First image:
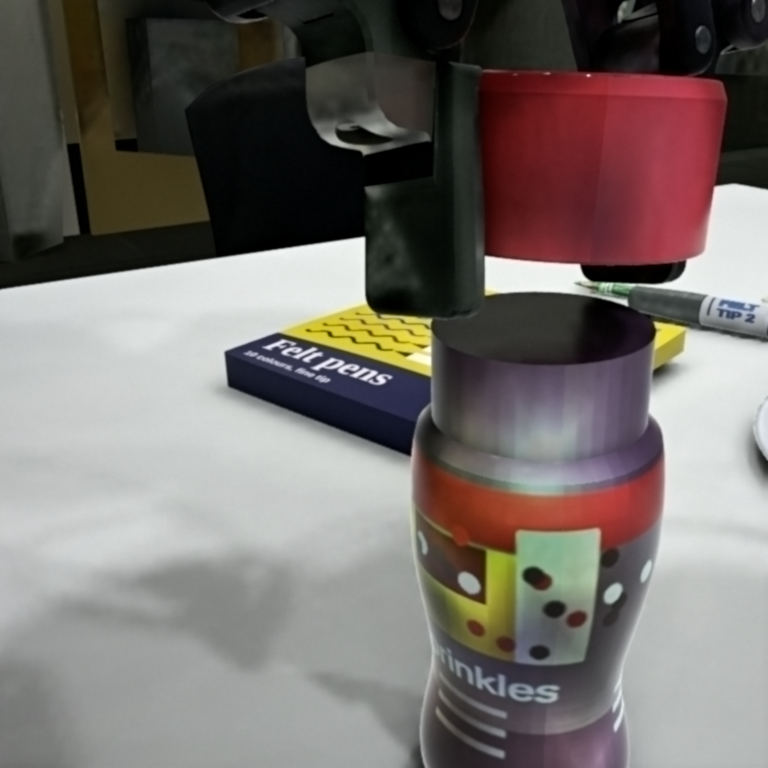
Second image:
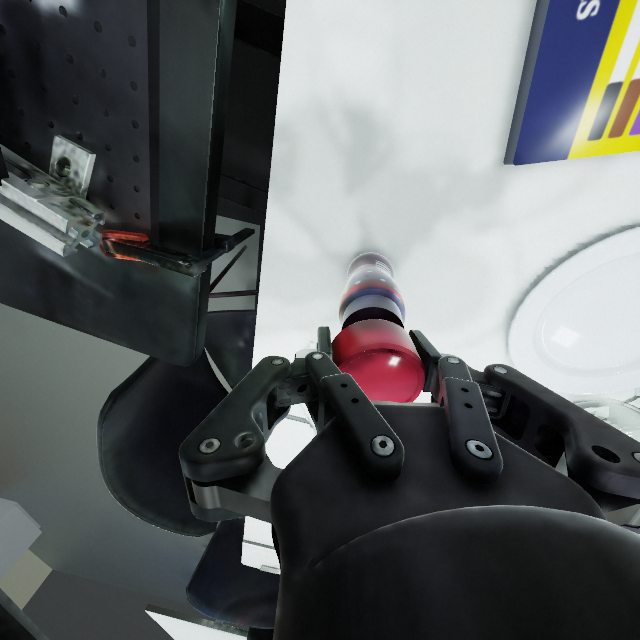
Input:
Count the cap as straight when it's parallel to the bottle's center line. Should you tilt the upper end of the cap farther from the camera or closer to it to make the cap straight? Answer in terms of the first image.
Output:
closer
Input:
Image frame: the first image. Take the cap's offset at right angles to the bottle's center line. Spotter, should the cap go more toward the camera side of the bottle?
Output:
No
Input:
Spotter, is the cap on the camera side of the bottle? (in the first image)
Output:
Yes
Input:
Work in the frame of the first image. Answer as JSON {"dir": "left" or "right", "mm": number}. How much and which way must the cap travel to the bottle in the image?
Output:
{"dir": "left", "mm": 1.7}
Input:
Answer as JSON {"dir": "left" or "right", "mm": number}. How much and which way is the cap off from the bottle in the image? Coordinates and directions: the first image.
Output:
{"dir": "right", "mm": 1.7}
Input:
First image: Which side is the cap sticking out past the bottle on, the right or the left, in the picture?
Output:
right
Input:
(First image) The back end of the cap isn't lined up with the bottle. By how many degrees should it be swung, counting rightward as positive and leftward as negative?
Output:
-2°
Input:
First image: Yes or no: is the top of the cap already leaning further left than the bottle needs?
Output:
no
